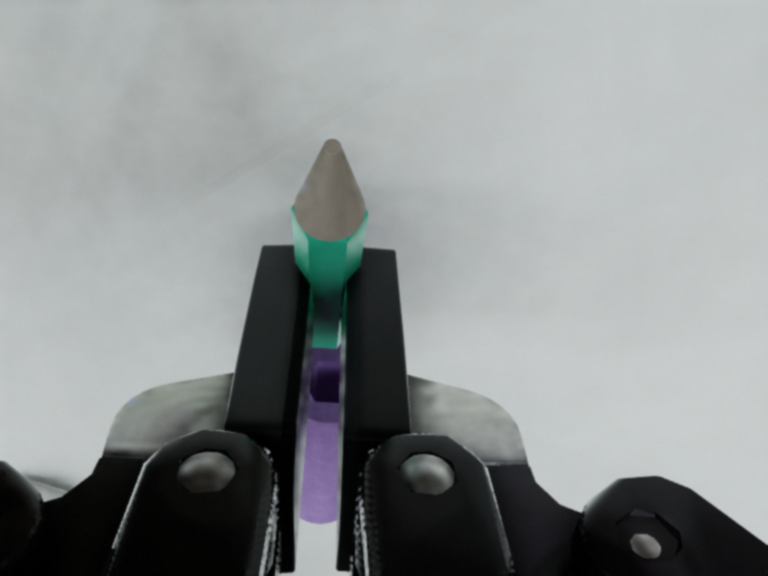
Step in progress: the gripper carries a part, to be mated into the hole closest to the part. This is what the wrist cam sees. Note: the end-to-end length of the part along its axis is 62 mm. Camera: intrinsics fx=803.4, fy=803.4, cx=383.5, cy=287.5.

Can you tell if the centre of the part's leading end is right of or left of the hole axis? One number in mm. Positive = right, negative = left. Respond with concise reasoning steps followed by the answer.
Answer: Leading end at (325, 327), hole at (329, 381)
Gap along the axis ≈ 10.5 mm
Pushed straight in, it lands at (322, 361)
Its miss has a component of 8.4 px left
Scale that way ≈ 5.78 px/mm
Offset = 8.4 / 5.78 = 1.5 mm
Answer: -1.5
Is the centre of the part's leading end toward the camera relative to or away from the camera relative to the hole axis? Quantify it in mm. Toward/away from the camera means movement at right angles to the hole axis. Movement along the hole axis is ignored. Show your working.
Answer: Leading end at (325, 327), hole at (329, 381)
Gap along the axis ≈ 10.5 mm
Pushed straight in, it lands at (322, 361)
Its miss has a component of 20.3 px away from the camera
Scale that way ≈ 4.97 px/mm
Offset = 20.3 / 4.97 = 4.1 mm
Answer: Away, 4.1 mm
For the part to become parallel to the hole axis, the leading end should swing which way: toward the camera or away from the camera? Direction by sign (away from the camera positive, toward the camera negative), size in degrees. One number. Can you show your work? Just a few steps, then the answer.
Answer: If it were straight, the part would be seen about 34° from end-on
It's seen about 16° from end-on
Its tail end leans 34 - 16 = 18° toward the camera, so its leading end points away from the camera
Answer: -18
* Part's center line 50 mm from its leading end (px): (330, 200)
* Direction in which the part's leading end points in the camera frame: [-0.08, 0.31, 0.95]
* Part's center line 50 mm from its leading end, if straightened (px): (342, 84)
